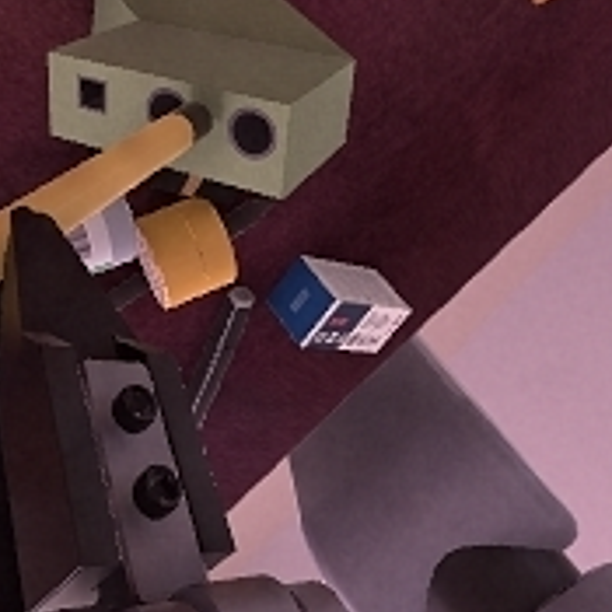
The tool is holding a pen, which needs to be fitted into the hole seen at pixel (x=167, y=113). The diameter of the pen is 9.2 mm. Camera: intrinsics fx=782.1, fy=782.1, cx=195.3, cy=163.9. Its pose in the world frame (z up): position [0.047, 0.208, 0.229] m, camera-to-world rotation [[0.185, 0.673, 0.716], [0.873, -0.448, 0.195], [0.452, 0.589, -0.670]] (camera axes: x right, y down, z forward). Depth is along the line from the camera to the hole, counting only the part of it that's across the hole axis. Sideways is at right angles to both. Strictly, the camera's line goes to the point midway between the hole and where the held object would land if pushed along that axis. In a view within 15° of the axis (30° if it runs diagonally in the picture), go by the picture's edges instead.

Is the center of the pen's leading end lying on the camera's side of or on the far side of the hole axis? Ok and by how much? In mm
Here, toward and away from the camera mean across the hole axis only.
Camera's side, 7.1 mm
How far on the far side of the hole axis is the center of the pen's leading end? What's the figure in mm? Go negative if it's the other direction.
-7.1
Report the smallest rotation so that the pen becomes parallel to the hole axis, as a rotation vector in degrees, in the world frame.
[5, 0, 4]
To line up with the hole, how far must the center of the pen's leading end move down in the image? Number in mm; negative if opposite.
-4.7
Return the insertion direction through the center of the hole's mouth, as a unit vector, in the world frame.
[0.44, 0.74, -0.51]
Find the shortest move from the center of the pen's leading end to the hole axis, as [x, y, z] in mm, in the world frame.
[0.4, -5.0, -6.9]
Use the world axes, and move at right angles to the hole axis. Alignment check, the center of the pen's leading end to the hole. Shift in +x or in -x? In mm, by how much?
+x, 0.4 mm
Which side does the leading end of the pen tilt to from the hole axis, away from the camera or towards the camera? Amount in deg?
Away, 6°
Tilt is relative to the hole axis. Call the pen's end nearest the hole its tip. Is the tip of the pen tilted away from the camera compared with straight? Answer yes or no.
yes
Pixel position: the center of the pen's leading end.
(196, 119)
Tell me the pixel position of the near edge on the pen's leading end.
(211, 111)
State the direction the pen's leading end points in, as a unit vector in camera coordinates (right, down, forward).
[0.41, -0.31, 0.86]
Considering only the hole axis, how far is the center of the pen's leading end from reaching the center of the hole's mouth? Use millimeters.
0.6 mm
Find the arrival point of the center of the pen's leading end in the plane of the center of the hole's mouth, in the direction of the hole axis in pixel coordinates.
(198, 118)
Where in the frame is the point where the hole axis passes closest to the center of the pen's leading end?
(166, 113)
